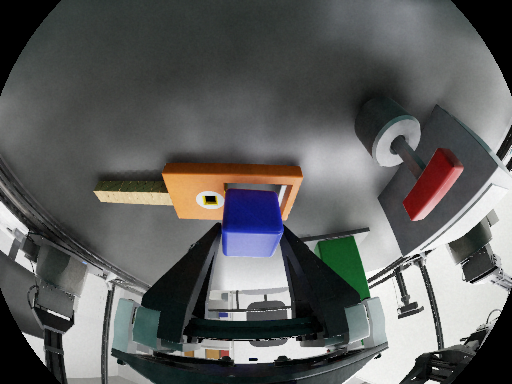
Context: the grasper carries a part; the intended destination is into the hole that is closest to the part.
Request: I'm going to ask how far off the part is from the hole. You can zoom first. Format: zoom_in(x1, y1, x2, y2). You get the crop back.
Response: zoom_in(170, 130, 320, 280)
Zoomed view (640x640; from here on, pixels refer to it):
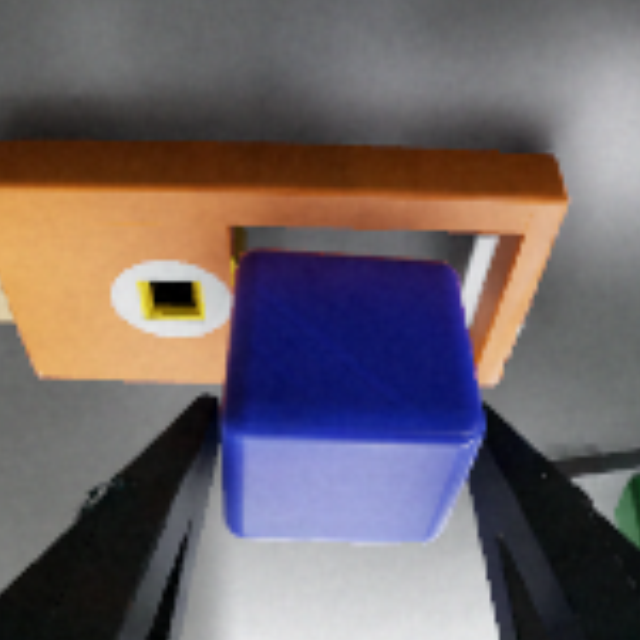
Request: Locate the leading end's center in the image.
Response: (339, 318)
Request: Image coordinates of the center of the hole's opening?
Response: (367, 305)
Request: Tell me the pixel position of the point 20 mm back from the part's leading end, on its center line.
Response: (342, 399)
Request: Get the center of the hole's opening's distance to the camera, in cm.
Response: 16.4 cm
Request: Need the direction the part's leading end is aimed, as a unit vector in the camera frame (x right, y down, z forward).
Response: [-0.05, -0.68, 0.73]
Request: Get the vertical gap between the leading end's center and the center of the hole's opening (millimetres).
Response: 5.0
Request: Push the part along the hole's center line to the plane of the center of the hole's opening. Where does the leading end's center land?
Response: (338, 298)
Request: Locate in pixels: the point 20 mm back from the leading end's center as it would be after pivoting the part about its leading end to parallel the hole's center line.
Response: (342, 405)
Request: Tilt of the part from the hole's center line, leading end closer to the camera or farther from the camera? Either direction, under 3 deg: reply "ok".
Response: Farther
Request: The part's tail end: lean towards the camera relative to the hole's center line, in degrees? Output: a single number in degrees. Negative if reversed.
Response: +6
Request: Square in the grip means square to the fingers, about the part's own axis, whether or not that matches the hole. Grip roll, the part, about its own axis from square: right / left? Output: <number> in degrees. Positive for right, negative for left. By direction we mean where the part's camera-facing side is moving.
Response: +3
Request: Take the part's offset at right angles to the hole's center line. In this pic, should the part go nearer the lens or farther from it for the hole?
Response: Farther
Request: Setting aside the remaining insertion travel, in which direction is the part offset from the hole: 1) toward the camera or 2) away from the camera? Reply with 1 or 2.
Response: 1
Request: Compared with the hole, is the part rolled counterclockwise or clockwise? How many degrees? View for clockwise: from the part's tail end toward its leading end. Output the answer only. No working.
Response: 3 deg clockwise
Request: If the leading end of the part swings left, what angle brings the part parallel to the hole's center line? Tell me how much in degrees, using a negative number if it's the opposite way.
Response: 0
